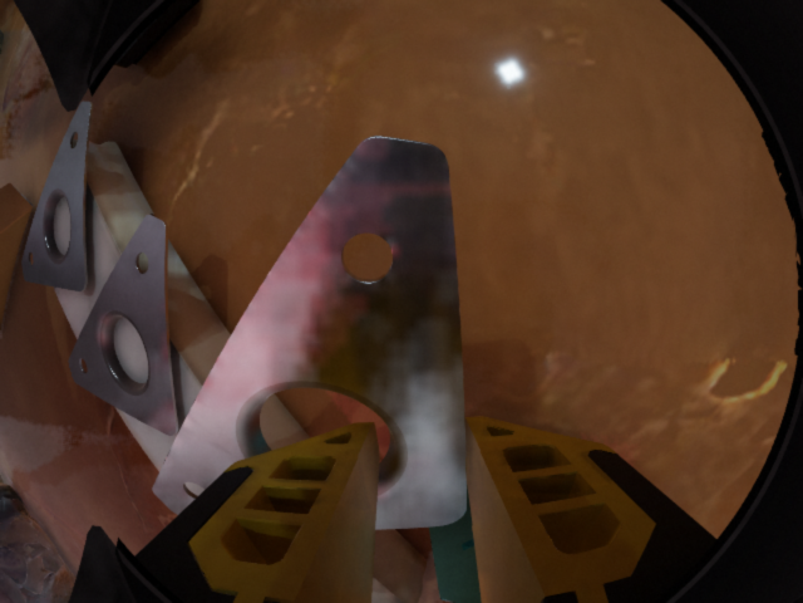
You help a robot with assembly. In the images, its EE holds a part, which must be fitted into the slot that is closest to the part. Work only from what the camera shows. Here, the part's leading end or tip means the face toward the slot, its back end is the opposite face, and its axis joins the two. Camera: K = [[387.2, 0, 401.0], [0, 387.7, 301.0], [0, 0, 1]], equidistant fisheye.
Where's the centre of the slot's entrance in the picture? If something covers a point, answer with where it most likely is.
[495, 531]

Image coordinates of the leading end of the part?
[457, 517]

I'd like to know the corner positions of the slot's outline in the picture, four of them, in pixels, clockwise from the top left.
[461, 544], [529, 509], [531, 516], [463, 551]

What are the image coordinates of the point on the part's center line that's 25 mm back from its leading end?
[390, 487]

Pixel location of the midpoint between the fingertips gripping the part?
[420, 436]

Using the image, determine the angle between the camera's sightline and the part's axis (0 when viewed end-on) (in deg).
52.3°

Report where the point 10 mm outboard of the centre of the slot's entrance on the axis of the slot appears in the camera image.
[479, 526]

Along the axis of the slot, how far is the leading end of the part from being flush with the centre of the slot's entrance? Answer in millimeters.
25.2 mm

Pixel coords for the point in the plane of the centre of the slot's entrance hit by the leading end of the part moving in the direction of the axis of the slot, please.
[501, 533]

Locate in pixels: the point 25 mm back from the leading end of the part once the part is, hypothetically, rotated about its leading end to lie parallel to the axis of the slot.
[399, 493]

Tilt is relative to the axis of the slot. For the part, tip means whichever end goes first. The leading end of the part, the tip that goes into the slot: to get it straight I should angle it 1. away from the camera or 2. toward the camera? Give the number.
1

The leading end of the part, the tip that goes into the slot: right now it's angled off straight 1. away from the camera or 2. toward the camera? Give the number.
2

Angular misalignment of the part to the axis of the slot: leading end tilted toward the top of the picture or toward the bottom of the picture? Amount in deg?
Down, 1.4°

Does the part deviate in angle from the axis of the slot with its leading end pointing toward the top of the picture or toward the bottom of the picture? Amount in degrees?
Down, 1.4°

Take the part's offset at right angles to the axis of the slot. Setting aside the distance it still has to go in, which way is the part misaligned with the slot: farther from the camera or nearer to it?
Nearer

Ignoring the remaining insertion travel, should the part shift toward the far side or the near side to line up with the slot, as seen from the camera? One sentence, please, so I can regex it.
It should shift toward the far side.

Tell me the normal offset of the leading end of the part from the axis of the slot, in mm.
3.0 mm
